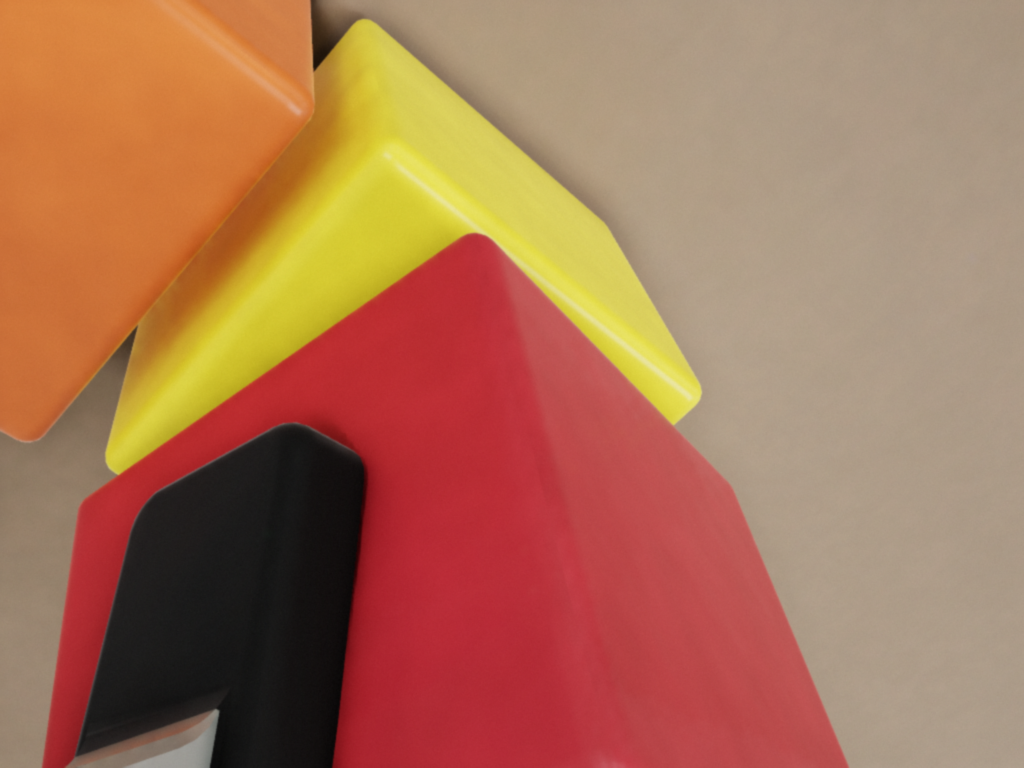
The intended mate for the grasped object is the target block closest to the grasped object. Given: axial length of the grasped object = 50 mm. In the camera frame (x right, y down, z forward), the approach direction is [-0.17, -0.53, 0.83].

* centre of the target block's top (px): [415, 434]
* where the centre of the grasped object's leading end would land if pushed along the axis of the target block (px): [418, 433]
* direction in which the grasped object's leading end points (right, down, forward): [-0.18, -0.70, 0.69]

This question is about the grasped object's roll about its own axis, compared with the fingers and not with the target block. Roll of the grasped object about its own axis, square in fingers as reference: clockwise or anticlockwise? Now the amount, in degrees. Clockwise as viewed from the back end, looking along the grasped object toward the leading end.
clockwise, 6.3°

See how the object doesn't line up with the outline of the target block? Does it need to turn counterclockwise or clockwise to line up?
counterclockwise
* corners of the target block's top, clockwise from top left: [388, 135], [712, 399], [435, 650], [95, 471]
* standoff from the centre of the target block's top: 10 mm
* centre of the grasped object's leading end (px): [427, 488]

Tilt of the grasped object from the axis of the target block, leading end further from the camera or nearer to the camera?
nearer

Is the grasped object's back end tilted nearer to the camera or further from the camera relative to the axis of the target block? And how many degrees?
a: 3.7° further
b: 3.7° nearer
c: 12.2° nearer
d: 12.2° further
d

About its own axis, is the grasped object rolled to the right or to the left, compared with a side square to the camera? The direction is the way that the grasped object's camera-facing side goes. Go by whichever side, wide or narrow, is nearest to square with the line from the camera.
left
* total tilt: 12.2°
